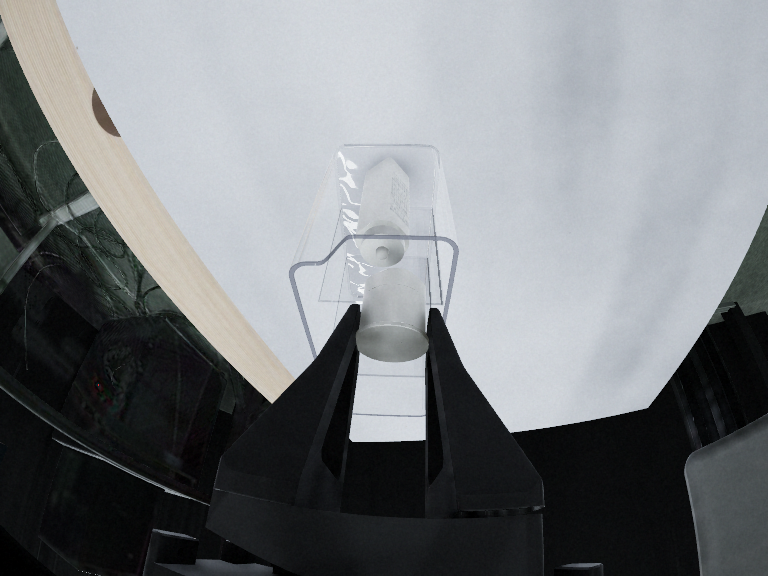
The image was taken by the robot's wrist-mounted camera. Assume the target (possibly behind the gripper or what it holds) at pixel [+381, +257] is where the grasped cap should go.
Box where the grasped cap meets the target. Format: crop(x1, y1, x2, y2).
crop(320, 210, 450, 340)
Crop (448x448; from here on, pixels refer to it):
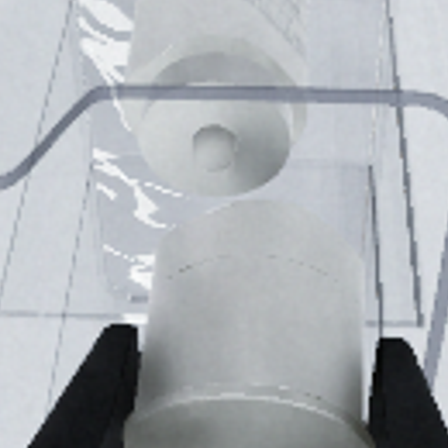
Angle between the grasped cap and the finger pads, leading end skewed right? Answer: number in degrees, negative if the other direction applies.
0
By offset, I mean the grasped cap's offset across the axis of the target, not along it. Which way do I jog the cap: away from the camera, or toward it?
toward
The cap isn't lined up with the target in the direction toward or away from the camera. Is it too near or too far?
Too far
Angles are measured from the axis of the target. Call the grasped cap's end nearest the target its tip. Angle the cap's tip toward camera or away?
away
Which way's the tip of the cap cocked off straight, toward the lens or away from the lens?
Toward
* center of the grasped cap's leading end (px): (258, 269)
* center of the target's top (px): (212, 162)
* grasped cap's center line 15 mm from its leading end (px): (251, 377)
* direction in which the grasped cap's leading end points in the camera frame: [0.07, -0.78, 0.63]
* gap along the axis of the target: 16 mm
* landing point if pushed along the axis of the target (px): (261, 178)
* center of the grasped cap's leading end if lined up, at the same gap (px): (205, 253)
